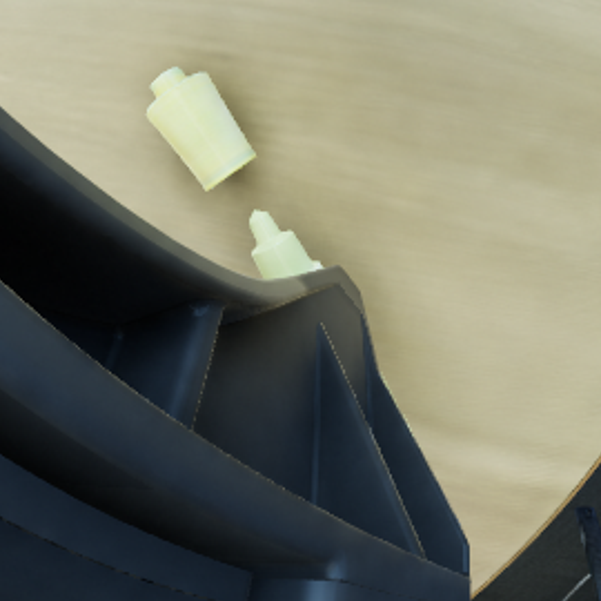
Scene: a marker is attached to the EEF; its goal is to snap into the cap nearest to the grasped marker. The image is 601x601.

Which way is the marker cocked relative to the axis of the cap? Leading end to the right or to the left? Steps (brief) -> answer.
Leading end at [253, 210]
10 mm back along its center line: [273, 245]
If it were straight, that would be at [277, 243]
The difference has a component of 3.9 px to the left
At about 4.1 px/mm, that's 3.9 / 4.1 = 1.0 mm
Its back end leans asin(1.0 / 10) = 6° that way, so its leading end points to the right
=> Right
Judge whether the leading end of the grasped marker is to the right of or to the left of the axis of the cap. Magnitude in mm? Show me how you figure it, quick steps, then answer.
Leading end at [253, 210], cap at [231, 173]
Gap along the axis ≈ 10.4 mm
Pushed straight in, it lands at [229, 175]
Its miss has a component of 2.9 px to the left
Scale that way ≈ 4.05 px/mm
Offset = 2.9 / 4.05 = 0.7 mm
=> Left, 0.7 mm
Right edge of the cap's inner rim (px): [252, 159]
